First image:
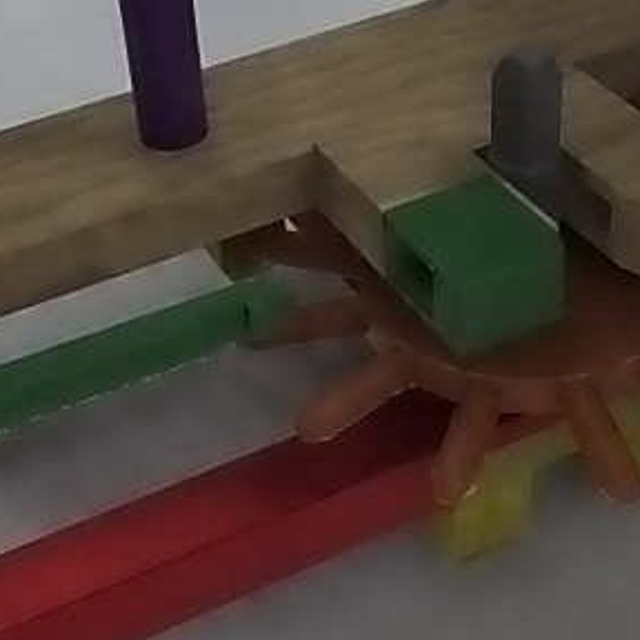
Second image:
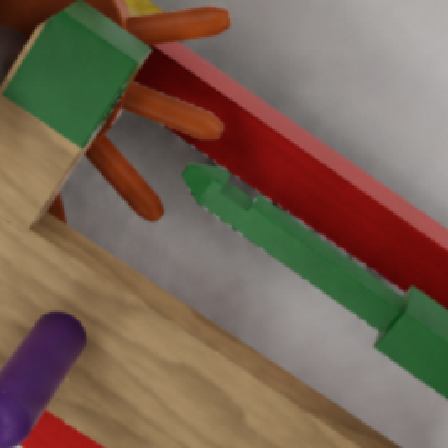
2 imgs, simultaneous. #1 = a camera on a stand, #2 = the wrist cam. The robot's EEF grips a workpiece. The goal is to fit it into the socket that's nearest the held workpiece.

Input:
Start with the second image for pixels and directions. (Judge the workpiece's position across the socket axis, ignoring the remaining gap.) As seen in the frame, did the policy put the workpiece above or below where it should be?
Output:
Below
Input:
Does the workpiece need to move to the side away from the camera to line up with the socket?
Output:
Yes
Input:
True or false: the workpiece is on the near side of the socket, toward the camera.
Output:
True
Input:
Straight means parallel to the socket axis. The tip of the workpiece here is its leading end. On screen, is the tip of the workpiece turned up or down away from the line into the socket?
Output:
up
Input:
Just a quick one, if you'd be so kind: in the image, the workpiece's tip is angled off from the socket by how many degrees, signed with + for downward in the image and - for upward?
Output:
-1.6°
